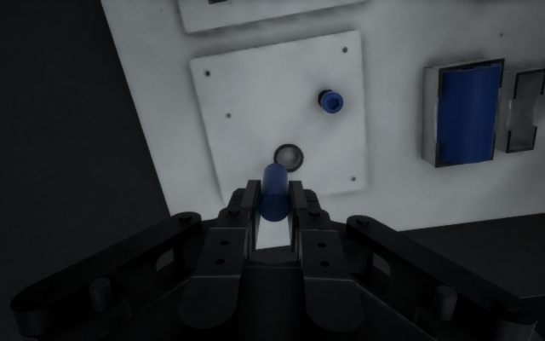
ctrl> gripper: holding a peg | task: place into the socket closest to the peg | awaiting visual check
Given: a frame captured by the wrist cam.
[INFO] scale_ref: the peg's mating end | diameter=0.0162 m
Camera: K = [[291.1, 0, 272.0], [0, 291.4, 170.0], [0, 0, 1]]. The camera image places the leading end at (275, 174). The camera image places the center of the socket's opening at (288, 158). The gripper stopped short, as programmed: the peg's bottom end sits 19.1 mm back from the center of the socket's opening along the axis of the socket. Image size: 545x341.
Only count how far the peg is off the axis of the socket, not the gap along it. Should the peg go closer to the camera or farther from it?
Closer
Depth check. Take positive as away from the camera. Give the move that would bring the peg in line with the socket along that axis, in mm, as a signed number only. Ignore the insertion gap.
-4.0
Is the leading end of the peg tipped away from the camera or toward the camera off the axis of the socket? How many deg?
Away, 1 degree
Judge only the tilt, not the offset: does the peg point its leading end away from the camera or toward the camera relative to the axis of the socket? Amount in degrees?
Away, 1 degree
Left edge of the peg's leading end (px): (263, 174)
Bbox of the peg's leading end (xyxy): [263, 162, 287, 185]
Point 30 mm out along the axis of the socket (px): (290, 173)
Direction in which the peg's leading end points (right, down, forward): [0.03, -0.34, 0.94]
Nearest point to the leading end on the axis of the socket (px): (289, 167)
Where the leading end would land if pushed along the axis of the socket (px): (275, 164)
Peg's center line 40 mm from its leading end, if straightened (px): (275, 201)
